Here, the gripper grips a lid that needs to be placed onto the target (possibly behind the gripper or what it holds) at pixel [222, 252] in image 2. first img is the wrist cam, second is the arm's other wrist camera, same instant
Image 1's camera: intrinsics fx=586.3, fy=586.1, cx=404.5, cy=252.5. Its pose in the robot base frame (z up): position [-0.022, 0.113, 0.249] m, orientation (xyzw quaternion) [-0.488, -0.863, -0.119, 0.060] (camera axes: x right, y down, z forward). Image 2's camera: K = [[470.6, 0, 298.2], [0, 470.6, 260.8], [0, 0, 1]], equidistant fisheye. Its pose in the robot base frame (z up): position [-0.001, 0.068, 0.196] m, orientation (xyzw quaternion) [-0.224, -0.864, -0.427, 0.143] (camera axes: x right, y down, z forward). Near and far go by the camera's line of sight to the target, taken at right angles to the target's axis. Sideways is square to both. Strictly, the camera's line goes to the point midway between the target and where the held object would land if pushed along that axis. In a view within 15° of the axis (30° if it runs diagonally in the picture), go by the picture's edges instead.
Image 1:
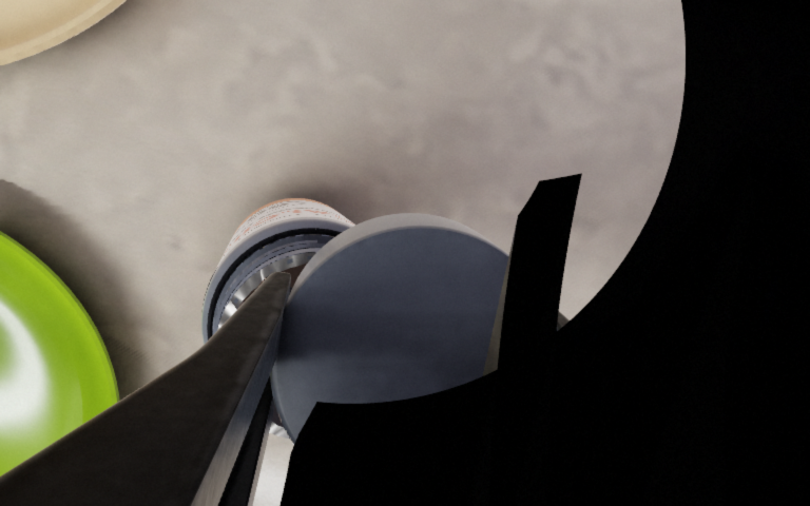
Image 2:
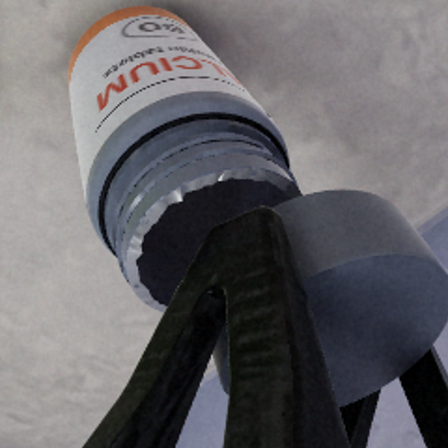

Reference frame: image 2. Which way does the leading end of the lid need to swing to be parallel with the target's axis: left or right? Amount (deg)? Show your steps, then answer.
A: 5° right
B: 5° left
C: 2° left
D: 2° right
Leading end at x=312, y=285
10 mm back along its center line: x=330, y=319
If it were straight, that would be at x=335, y=320
The difference has a component of 4.5 px left
At about 4.95 px/mm, that's 4.5 / 4.95 = 0.9 mm
Its rear end leans asin(0.9 / 10) = 5° that way, so its leading end points right
Final answer: B
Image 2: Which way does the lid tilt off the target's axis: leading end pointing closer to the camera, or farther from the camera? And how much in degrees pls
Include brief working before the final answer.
If it were straight, the lid would be seen about 57° from end-on
It's seen about 51° from end-on
Its rear end leans 57 - 51 = 6° closer to the camera, so its leading end points farther from the camera
Final answer: 6° farther
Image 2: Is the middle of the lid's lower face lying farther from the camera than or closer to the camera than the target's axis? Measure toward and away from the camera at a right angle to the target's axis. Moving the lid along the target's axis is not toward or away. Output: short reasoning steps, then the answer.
Image 2: leading end at x=312, y=285, target at x=222, y=252
Image 1: leading end at x=409, y=338, target at x=317, y=349
Let g be the gap along the axis, d the offset away from image 2's camera, and s the offset to the right in image 2
s ≈ 12.9 mm
In image 2 it looks 15.0 mm out along the axis: 0.74 g + 0.67 d - 0.06 s = 15.0
In image 1 it looks 17.7 mm across the axis (right is positive): 0.72 d + 0.7 s = 17.7
Solving: g = 10.4 mm, d = 12.0 mm
Final answer: farther
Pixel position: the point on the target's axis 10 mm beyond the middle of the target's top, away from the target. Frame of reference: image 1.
x=321, y=365
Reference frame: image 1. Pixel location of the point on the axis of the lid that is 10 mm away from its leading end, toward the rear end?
x=414, y=355
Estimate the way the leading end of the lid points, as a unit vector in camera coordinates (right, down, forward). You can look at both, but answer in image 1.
[-0.09, -0.17, 0.98]
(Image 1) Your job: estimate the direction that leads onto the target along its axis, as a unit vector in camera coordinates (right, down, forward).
[-0.22, -0.15, 0.96]
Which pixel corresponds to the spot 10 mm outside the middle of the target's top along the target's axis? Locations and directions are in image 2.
x=239, y=286
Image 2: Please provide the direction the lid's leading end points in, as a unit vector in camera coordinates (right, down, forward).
[-0.33, -0.66, 0.68]
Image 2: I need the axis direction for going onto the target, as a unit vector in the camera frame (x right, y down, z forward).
[-0.44, -0.67, 0.59]
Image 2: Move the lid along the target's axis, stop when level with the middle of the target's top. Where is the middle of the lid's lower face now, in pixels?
x=291, y=253
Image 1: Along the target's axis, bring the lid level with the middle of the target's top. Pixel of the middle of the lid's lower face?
x=398, y=323
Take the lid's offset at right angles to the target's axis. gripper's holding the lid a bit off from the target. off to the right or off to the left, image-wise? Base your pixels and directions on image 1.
to the right
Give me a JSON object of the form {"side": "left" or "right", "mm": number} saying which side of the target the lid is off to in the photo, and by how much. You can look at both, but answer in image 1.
{"side": "right", "mm": 17.4}
